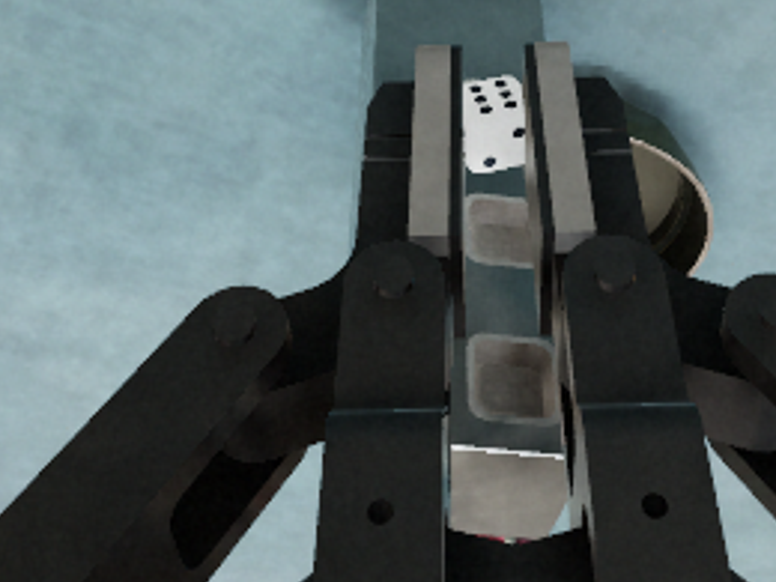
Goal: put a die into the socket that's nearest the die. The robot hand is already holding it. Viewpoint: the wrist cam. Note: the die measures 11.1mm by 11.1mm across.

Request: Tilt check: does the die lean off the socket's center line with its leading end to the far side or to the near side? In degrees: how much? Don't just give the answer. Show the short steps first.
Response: Leading end at [493, 151]
10 mm back along its center line: [493, 101]
If it were straight, that would be at [508, 108]
The difference has a component of 2.3 px to the far side
At about 4.68 px/mm, that's 2.3 / 4.68 = 0.5 mm
Its back end leans asin(0.5 / 10) = 3° that way, so its leading end points to the near side
Answer: 3 degrees to the near side

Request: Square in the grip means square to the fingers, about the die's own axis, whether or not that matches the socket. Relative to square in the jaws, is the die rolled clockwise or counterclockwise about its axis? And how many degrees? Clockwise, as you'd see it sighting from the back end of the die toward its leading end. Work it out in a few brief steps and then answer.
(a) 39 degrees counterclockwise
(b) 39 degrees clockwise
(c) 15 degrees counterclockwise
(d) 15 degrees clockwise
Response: Across its leading end, its midline runs from [461, 158] to [526, 144]
Square in the fingers, that would run from [460, 152] to [527, 150]
So it's rolled about 15° counterclockwise
Answer: c

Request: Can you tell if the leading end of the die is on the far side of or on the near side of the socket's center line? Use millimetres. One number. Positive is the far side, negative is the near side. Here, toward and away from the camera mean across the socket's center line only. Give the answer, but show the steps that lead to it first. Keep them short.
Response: Leading end at [493, 151], socket at [505, 230]
Gap along the axis ≈ 22.1 mm
Pushed straight in, it lands at [465, 236]
Its miss has a component of 20.0 px to the near side
Scale that way ≈ 4.66 px/mm
Offset = 20.0 / 4.66 = 4.3 mm
Answer: -4.3

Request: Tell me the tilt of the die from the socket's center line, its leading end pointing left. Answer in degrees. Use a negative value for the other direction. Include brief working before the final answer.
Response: Leading end at [493, 151]
10 mm back along its center line: [493, 101]
If it were straight, that would be at [508, 108]
The difference has a component of 16.2 px left
At about 6.61 px/mm, that's 16.2 / 6.61 = 2.5 mm
Its back end leans asin(2.5 / 10) = 14° that way, so its leading end points right
Answer: -14

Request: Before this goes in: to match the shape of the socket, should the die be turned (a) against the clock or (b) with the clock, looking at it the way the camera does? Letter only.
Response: b

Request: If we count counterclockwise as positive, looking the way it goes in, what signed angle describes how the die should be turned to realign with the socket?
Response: -14°

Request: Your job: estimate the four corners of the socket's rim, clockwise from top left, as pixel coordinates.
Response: [469, 197], [538, 205], [543, 264], [470, 256]

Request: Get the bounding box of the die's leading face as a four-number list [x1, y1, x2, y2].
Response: [452, 122, 537, 181]

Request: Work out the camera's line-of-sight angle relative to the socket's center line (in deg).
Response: 40

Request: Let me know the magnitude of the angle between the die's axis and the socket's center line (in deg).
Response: 14
